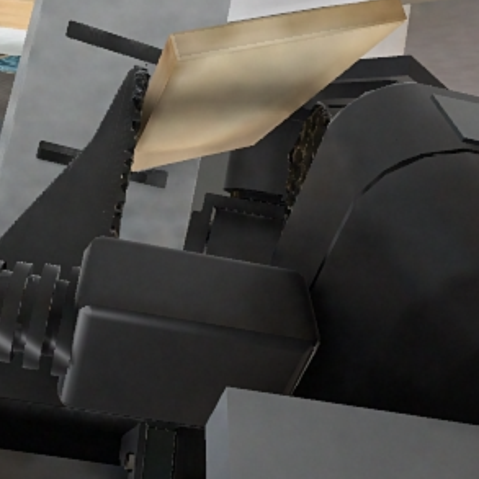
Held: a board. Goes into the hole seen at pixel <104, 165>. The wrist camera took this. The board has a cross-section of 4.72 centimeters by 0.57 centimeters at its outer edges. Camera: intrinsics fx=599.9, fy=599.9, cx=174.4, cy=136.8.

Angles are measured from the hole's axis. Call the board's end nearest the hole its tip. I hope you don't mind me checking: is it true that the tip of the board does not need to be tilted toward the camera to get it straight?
No

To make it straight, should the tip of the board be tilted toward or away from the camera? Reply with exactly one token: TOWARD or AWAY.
TOWARD

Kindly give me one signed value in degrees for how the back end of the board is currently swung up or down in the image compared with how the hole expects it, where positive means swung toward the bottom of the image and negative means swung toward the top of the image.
-11°

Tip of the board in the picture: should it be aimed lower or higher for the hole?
higher

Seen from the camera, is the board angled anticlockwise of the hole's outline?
Yes

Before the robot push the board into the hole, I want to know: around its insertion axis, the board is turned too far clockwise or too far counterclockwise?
Too far counterclockwise

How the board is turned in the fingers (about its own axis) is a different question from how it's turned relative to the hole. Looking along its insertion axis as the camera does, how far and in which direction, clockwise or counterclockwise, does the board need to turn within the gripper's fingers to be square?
It needs to turn 24° clockwise in the fingers.

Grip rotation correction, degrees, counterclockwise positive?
-24°

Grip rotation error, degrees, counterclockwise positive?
+24°

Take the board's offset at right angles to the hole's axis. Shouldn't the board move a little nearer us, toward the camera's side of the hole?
Yes

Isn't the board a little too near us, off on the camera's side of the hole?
No
